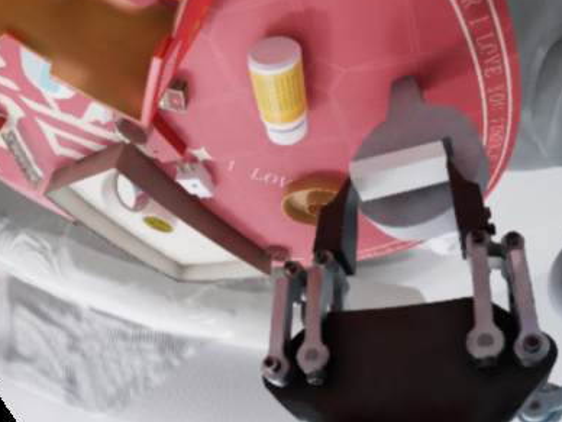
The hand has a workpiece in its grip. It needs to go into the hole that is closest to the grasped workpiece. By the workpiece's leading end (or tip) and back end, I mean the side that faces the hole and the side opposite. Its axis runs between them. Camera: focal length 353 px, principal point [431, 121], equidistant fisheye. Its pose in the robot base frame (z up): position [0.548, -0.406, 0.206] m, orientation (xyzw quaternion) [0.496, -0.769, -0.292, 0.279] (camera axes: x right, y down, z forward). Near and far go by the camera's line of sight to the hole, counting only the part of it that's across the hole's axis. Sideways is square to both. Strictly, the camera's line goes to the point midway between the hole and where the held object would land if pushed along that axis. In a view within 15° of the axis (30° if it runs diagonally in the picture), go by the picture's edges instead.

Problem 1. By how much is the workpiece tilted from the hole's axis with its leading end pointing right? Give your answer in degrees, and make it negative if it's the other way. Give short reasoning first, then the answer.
Leading end at [404, 183]
20 mm back along its center line: [397, 161]
If it were straight, that would be at [388, 165]
The difference has a component of 9.2 px right
At about 1.94 px/mm, that's 9.2 / 1.94 = 4.7 mm
Its back end leans asin(4.7 / 20) = 14° that way, so its leading end points left
Answer: -14

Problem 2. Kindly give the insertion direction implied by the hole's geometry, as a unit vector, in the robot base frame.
[-1.00, 0.00, 0.00]

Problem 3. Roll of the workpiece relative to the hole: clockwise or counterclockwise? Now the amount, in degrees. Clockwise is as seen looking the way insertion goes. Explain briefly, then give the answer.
Across its leading end, its midline runs from [361, 193] to [447, 172]
Matched to the hole, that would run from [361, 190] to [448, 176]
So it's rolled about 5° counterclockwise
Answer: Counterclockwise, 5°

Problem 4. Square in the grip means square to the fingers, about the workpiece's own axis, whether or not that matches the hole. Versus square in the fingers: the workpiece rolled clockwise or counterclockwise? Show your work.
Across its leading end, its midline runs from [361, 193] to [447, 172]
Square in the fingers, that would run from [361, 190] to [448, 176]
So it's rolled about 6° counterclockwise
Answer: Counterclockwise

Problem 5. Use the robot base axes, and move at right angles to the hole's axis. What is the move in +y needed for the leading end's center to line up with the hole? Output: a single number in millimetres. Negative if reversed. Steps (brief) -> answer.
Move right ≈ 11.5 mm, along [0.00, -0.90, -0.44]
Move away from the camera ≈ 16.7 mm, along [0.00, 0.44, -0.90]
y: 11.5 × -0.9 + 16.7 × 0.44 = -3.0 mm
Answer: -3.0

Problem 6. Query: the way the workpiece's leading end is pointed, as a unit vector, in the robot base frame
[-0.97, 0.24, 0.04]

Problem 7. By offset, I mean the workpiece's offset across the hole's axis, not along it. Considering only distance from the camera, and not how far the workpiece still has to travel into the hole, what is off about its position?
It is too close to the camera

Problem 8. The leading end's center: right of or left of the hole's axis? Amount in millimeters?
Left, 11.5 mm

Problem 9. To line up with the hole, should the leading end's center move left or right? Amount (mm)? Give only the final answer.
Right, 11.5 mm

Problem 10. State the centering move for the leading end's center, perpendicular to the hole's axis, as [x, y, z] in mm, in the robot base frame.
[0.0, -3.0, -20.0]
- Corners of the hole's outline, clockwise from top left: [370, 163], [450, 135], [454, 155], [371, 182]
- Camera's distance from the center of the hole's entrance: 21.3 cm
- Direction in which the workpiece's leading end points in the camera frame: [0.12, 0.69, 0.71]
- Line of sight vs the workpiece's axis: 36°
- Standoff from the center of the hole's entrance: 6.5 mm
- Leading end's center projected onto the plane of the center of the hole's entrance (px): [409, 189]
